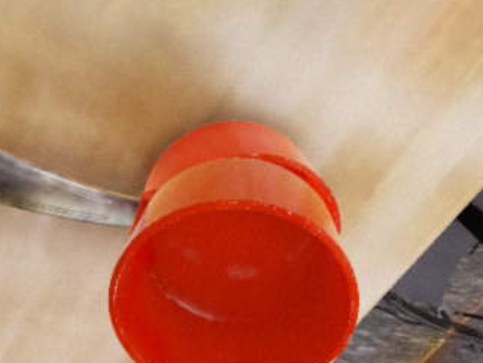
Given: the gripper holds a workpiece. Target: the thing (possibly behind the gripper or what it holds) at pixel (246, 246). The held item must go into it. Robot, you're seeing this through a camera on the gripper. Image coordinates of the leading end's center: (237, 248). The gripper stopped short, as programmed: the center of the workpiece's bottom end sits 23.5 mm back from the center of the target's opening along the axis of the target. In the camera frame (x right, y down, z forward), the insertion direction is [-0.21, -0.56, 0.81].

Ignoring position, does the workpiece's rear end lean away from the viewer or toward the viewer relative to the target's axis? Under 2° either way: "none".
toward
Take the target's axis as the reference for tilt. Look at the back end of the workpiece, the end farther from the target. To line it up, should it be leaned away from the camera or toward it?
Away
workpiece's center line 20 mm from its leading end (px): (236, 285)
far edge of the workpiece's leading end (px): (260, 322)
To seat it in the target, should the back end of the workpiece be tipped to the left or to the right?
right
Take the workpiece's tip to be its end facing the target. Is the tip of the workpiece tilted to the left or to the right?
The tip is tilted to the right.
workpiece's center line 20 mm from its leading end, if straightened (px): (250, 290)
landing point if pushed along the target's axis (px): (224, 209)
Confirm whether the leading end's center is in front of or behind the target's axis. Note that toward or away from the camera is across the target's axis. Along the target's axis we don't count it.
in front
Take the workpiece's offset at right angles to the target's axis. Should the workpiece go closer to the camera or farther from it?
Farther
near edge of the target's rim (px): (219, 165)
